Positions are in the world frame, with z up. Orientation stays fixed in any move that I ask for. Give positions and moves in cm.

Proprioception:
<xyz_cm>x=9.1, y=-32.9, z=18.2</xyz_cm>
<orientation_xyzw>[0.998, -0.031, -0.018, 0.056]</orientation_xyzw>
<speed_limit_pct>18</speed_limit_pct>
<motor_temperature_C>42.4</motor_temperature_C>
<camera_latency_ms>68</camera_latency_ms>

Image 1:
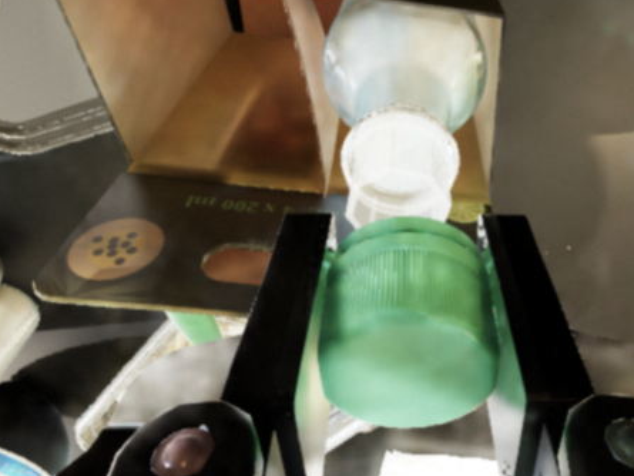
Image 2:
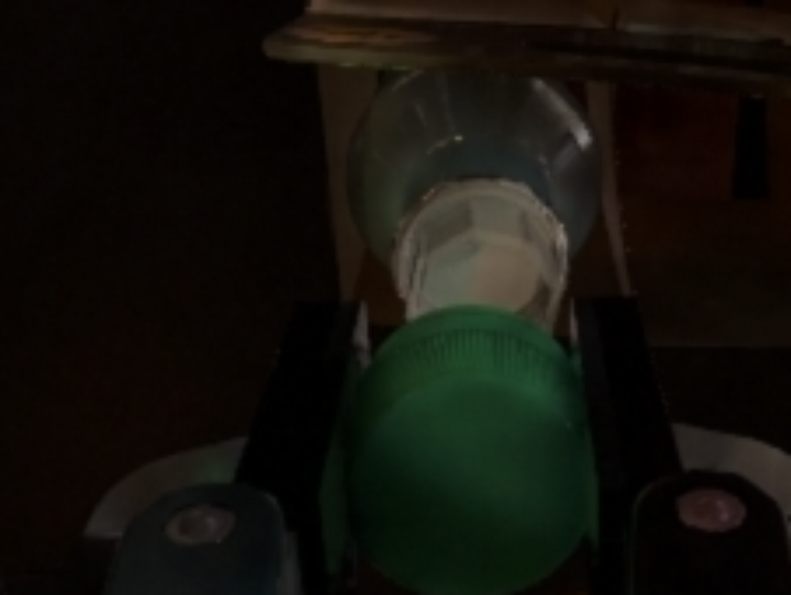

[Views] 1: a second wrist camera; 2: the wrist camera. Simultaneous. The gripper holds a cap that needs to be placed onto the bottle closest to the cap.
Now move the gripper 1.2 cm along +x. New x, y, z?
x=10.3, y=-32.9, z=18.2
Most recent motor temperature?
42.4 C
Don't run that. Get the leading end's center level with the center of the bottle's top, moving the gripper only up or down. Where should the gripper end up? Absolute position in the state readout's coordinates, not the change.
x=9.1, y=-32.9, z=15.9
